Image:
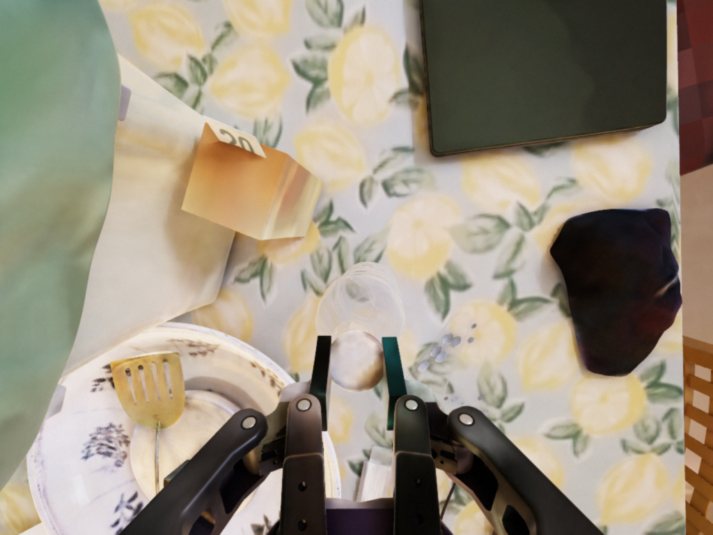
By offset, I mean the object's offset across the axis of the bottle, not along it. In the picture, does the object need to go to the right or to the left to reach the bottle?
It needs to go to the left.
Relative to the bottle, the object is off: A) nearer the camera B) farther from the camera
B
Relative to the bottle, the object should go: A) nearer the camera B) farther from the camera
A
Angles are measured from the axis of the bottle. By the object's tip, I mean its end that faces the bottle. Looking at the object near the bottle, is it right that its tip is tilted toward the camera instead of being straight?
No
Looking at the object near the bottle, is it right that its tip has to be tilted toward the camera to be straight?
Yes
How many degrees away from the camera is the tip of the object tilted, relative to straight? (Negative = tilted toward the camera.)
16°
